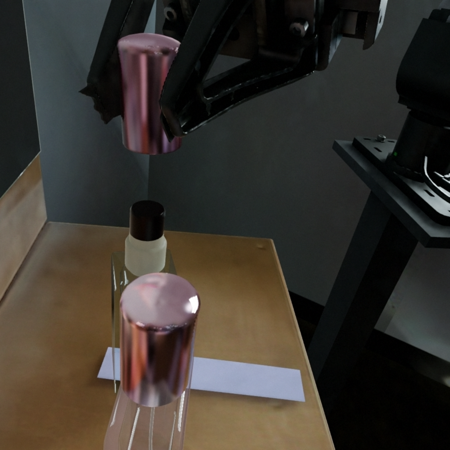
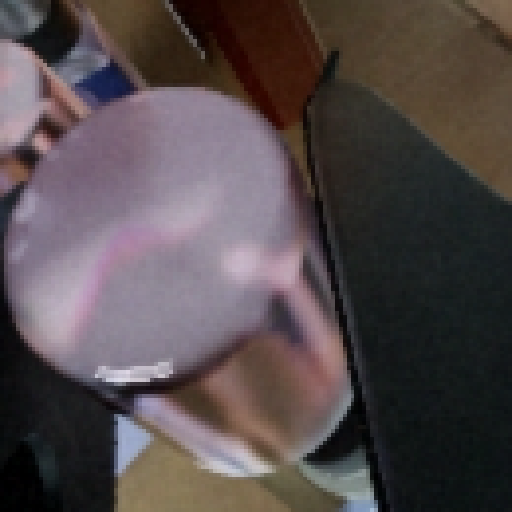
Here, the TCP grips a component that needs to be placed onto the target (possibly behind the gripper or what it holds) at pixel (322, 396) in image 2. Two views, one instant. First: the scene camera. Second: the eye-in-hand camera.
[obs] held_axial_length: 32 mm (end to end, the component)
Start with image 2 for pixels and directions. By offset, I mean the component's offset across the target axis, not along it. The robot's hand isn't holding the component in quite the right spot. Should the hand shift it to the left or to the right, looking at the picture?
It should shift it to the right.
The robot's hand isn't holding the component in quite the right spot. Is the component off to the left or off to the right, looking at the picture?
It's off to the left.
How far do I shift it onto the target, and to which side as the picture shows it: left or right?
0.8 mm to the right
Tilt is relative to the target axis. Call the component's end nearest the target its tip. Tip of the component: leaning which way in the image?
Left
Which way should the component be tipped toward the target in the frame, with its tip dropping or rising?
rising
